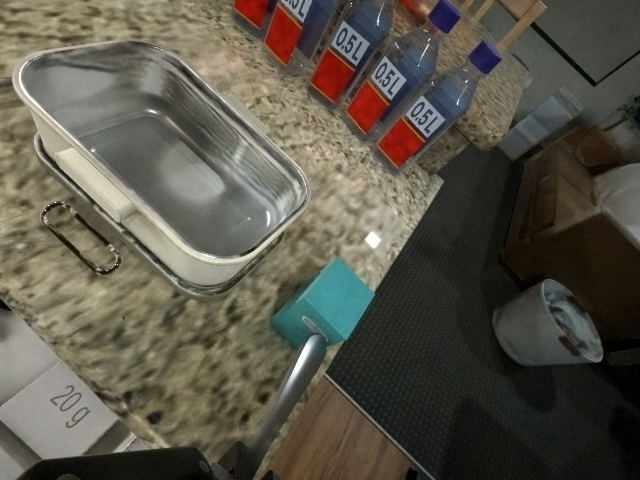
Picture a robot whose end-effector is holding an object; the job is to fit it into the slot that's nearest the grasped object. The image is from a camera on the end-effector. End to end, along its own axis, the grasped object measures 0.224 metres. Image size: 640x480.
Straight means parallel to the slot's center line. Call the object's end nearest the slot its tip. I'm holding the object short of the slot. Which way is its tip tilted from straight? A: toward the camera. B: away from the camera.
B

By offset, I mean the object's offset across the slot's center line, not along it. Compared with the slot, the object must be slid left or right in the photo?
Left

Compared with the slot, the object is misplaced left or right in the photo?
Right

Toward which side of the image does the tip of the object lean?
Left

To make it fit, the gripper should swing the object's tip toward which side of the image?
Right
